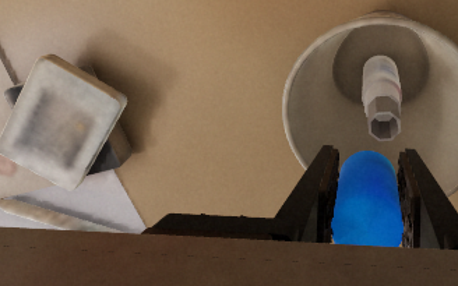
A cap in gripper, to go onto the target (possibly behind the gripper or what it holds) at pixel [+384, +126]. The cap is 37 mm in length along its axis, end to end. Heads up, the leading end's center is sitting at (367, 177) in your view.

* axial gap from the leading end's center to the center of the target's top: 47.4 mm
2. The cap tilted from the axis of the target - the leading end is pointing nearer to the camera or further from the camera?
further
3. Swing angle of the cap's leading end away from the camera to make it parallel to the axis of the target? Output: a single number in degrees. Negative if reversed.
-11
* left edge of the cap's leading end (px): (339, 178)
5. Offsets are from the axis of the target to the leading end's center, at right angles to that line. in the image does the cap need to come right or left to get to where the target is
right
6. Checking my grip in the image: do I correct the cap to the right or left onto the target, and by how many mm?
Right, 9.1 mm
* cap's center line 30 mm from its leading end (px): (367, 218)
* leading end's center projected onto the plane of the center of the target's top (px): (367, 121)
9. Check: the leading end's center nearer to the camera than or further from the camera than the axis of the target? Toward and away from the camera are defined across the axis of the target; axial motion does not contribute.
nearer
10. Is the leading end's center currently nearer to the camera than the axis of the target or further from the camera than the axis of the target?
nearer
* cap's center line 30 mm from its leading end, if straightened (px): (367, 233)
